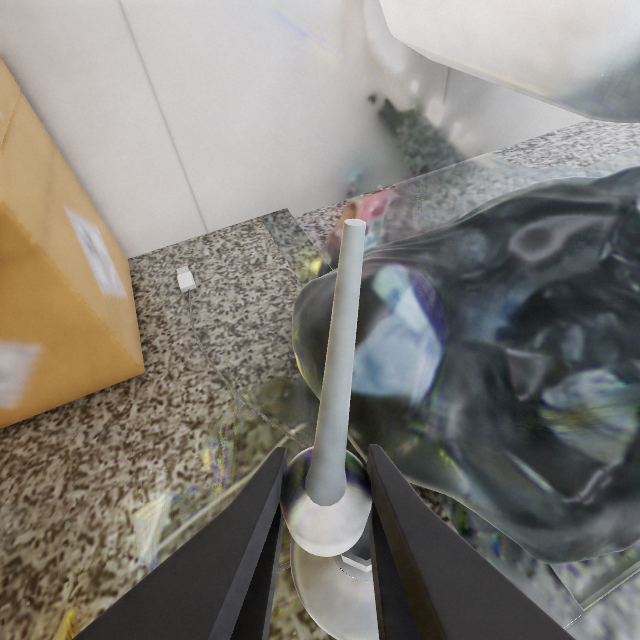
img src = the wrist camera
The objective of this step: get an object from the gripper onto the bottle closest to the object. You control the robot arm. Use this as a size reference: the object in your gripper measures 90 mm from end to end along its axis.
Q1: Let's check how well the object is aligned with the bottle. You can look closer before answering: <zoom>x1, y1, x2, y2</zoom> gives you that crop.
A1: <zoom>220, 400, 450, 630</zoom>
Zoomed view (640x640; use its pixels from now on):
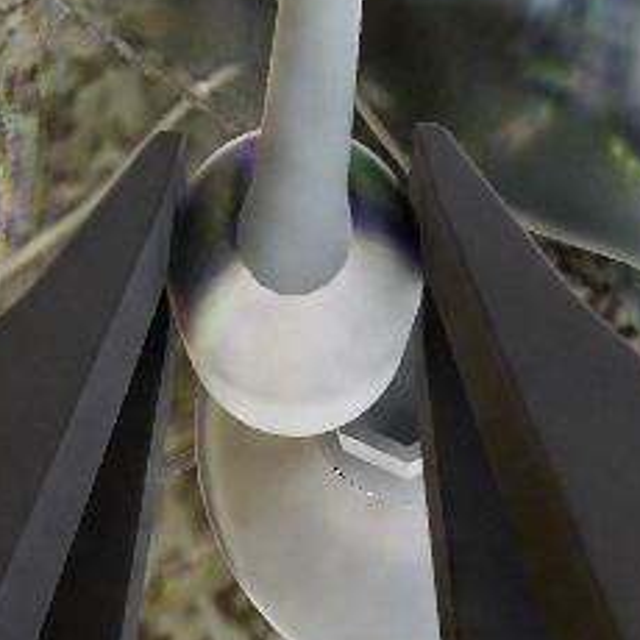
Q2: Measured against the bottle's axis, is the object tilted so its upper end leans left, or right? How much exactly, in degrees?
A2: 4° right
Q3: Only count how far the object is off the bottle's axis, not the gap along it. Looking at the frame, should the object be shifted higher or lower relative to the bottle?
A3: Lower
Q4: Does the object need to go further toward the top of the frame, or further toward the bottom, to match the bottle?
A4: Further toward the bottom
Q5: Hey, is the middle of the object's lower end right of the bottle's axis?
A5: no
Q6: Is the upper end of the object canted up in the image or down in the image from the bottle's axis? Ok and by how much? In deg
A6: 1° up
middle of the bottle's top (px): [400, 354]
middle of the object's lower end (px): [294, 301]
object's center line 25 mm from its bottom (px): [294, 228]
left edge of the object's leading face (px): [180, 301]
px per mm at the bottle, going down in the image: 10.3
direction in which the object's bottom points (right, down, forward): [0.01, 0.66, 0.75]
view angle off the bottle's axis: 11°
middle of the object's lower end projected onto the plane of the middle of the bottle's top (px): [298, 311]
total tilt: 4°
